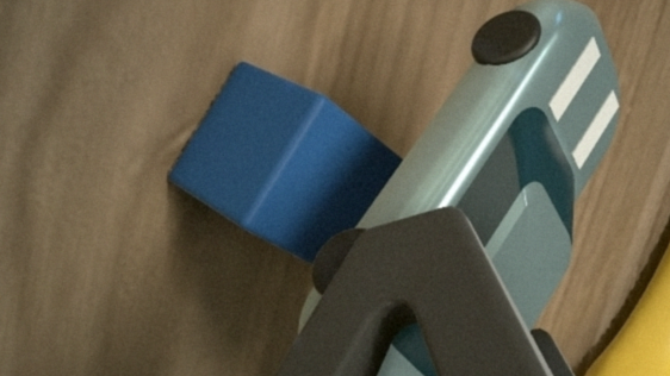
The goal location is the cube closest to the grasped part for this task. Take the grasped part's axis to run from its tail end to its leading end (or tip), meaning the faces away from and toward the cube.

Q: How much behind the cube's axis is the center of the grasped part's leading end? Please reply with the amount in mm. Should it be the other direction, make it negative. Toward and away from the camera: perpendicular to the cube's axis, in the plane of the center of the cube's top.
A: 4.2

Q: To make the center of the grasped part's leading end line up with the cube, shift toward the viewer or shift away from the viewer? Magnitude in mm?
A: Toward, 4.2 mm

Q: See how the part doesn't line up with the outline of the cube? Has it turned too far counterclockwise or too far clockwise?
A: clockwise

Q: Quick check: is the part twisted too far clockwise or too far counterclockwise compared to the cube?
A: clockwise

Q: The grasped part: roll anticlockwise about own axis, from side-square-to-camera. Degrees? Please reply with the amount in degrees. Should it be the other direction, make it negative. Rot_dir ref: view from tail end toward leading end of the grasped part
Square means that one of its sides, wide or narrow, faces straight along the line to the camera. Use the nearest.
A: -25

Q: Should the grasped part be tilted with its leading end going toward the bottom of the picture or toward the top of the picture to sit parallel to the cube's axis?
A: Up

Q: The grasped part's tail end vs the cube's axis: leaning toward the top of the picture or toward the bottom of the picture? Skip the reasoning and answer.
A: Up
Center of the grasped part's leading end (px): (445,197)
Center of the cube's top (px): (331,192)
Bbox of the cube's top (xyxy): [239, 91, 410, 280]
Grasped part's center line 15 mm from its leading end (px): (520,221)
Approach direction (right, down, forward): [-0.71, -0.38, 0.60]
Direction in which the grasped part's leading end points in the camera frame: [-0.75, -0.28, 0.60]
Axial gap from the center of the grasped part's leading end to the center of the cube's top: 19.5 mm
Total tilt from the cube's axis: 6 degrees
